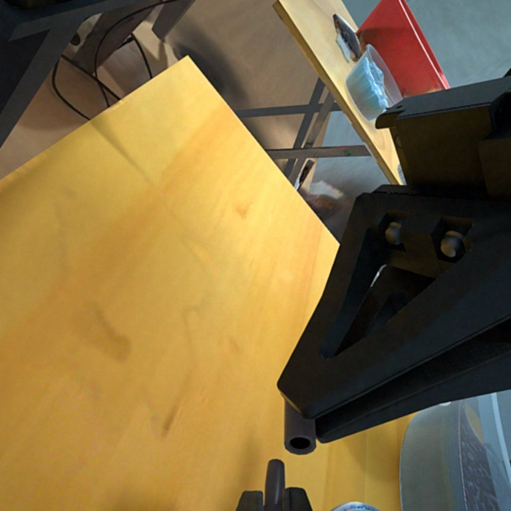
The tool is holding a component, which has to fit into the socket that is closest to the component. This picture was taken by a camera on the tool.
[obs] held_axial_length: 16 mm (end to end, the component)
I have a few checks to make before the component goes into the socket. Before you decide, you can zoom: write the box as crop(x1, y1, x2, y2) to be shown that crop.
crop(230, 381, 360, 511)
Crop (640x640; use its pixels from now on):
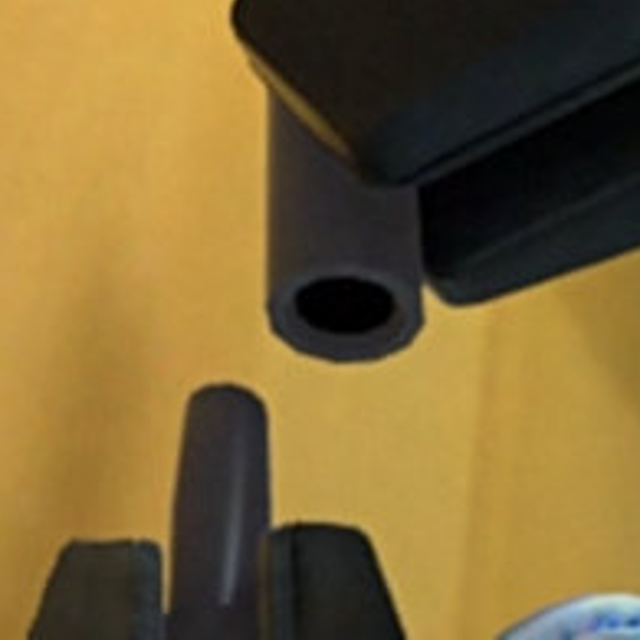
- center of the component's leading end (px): (226,412)
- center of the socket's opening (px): (345,314)
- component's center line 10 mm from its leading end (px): (217,596)
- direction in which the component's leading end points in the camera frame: [0.09, -0.38, 0.92]
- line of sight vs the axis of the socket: 55°
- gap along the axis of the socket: 3 mm
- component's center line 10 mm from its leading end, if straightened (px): (216,610)
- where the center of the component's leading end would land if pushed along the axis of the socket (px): (229,356)

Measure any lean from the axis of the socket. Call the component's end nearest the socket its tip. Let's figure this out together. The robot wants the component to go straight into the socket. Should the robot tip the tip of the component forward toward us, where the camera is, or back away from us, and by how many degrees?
Forward toward us, 6 degrees.

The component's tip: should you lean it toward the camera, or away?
toward

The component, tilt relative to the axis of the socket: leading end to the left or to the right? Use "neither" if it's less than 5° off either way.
neither

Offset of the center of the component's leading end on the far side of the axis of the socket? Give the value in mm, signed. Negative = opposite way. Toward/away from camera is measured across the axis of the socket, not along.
4
